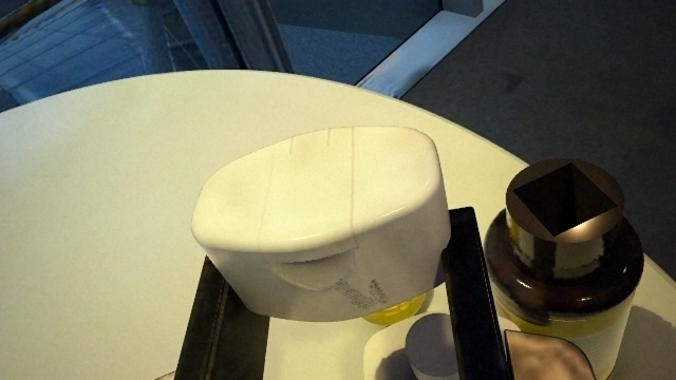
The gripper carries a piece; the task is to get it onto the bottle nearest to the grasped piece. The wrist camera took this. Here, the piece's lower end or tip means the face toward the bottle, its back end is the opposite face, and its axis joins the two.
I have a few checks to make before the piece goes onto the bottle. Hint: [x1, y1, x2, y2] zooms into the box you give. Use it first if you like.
[190, 20, 550, 380]
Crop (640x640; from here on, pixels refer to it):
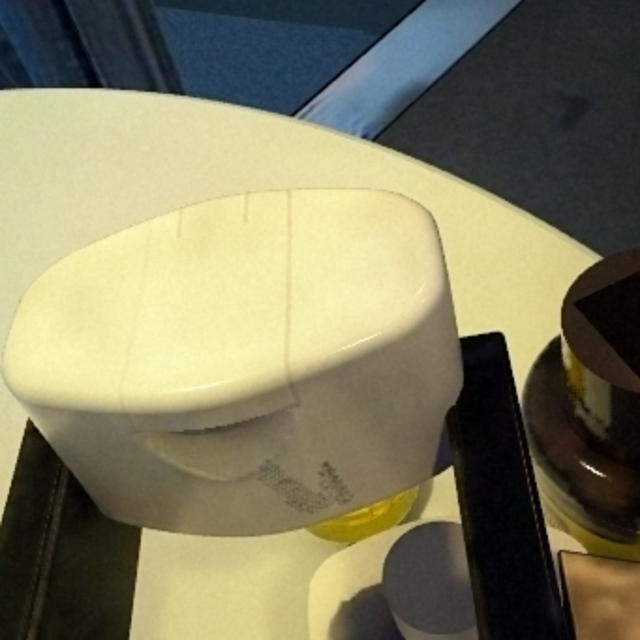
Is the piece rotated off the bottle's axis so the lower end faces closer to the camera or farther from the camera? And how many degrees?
closer, 4°
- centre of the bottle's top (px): (440, 574)
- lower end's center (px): (273, 423)
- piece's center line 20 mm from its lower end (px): (220, 305)
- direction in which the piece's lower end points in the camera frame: [0.28, 0.70, 0.66]
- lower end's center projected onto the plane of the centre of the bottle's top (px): (350, 588)
